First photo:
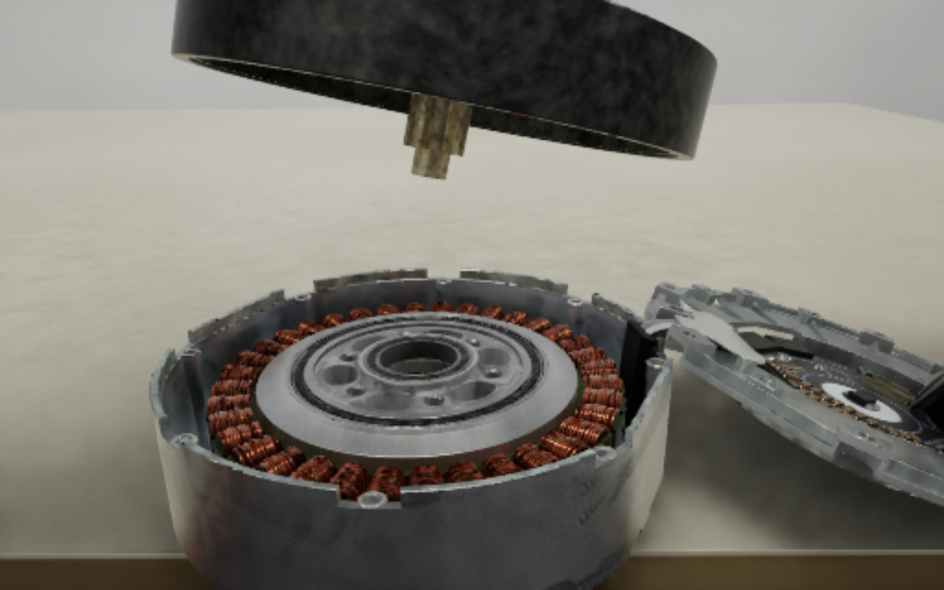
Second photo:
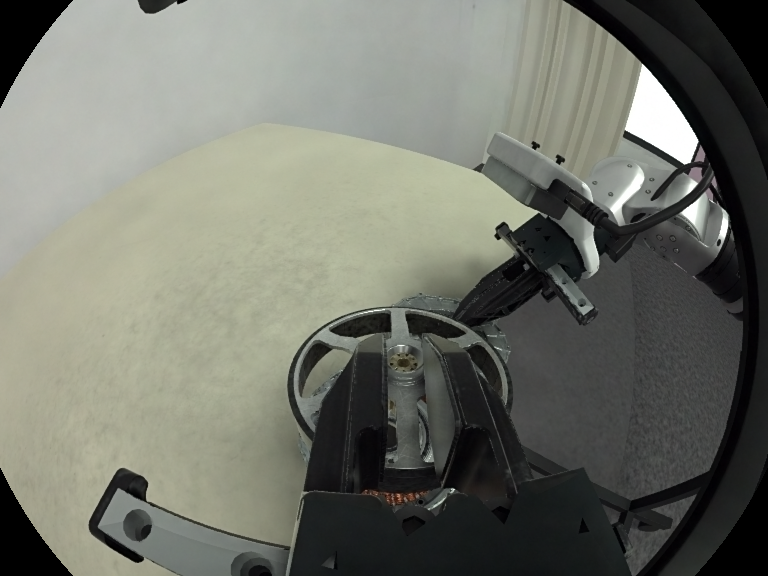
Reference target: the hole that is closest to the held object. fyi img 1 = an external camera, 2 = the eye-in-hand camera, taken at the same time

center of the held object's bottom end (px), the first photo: [428, 176]
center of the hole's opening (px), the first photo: [418, 356]
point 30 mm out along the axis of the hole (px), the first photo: [412, 203]
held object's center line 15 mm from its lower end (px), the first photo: [444, 89]
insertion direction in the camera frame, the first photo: [0.01, 0.94, 0.34]
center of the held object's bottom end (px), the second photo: [397, 409]
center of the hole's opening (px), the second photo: [386, 434]
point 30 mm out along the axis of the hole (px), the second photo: [390, 416]
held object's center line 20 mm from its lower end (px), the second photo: [401, 380]
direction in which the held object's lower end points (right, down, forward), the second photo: [-0.03, 0.86, 0.51]
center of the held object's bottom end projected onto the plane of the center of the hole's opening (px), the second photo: [392, 432]
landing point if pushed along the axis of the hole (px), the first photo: [433, 360]
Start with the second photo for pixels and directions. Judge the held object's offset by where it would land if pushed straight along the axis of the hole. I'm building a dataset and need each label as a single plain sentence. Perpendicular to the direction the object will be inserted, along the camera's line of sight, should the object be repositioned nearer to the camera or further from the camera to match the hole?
It should be repositioned nearer to the camera.
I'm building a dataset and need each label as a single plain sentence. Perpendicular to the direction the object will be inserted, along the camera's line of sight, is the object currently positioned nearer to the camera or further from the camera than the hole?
It is positioned further from the camera.
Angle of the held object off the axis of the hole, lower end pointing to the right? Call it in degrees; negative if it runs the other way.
4
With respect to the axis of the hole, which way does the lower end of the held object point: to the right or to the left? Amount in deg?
4 deg right
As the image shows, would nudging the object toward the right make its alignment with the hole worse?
Yes
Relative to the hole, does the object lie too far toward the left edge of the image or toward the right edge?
It lies too far toward the right edge.
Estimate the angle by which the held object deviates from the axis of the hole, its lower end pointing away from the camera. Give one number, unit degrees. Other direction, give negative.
-14
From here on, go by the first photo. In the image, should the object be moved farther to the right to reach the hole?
No
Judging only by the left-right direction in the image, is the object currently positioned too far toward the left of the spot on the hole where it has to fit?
No
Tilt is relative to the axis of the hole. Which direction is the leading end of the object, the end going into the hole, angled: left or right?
left
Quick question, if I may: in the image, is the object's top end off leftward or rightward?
It is off 12° rightward.
